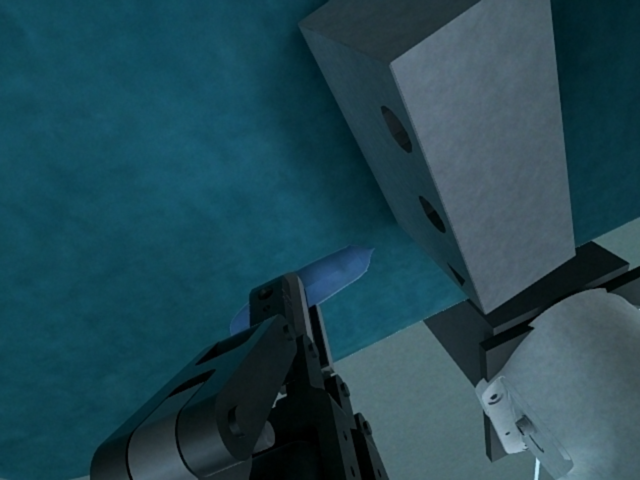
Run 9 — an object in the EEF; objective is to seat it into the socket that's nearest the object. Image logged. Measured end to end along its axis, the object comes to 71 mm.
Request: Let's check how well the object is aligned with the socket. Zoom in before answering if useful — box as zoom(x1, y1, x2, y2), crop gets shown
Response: zoom(240, 100, 490, 350)
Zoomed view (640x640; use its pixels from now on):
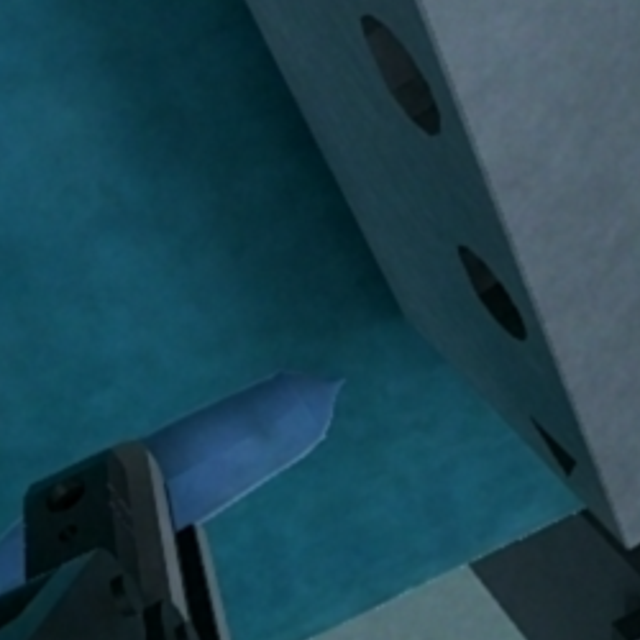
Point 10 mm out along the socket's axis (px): [439, 328]

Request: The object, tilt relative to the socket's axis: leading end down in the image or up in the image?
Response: Down

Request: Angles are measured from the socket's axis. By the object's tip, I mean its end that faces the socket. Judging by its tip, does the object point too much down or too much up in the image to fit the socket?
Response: down

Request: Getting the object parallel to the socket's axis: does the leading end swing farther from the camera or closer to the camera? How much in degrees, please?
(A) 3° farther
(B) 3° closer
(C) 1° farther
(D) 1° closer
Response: B

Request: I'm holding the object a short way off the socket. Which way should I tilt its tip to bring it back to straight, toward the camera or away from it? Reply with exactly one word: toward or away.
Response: toward
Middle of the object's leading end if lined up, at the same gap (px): [354, 385]
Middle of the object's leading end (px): [347, 377]
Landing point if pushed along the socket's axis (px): [479, 288]

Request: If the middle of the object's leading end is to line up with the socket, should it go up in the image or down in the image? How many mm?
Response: 1.8 mm down

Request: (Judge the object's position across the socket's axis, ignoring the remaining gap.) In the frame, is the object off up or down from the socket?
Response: up
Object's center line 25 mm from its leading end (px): [216, 453]

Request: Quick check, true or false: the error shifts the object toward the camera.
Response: False

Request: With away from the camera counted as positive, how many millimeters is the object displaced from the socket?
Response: 4.4 mm
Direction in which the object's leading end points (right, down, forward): [0.86, -0.50, 0.02]
